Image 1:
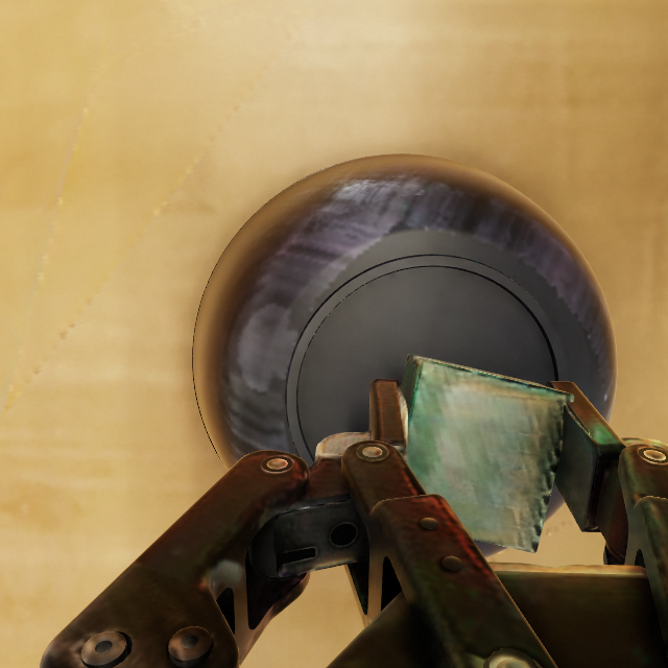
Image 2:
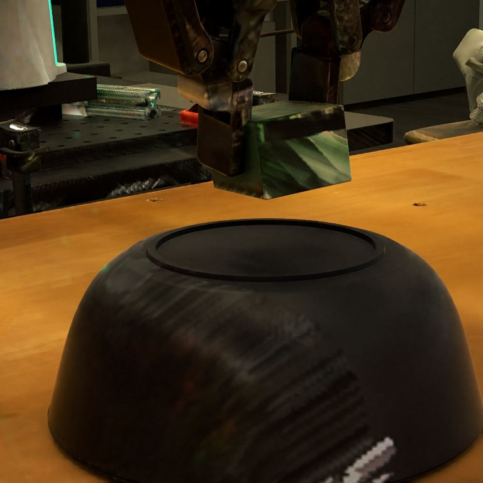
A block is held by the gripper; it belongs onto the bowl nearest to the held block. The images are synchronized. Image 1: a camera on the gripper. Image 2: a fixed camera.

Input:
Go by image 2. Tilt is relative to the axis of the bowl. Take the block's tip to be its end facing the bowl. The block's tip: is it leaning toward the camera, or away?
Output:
toward
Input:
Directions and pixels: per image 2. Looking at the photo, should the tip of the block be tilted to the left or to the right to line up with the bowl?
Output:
To the left.
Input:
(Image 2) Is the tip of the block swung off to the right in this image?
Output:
Yes.
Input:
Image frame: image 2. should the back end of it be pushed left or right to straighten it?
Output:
right
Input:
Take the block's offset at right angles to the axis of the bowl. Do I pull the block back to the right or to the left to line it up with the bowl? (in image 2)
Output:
left
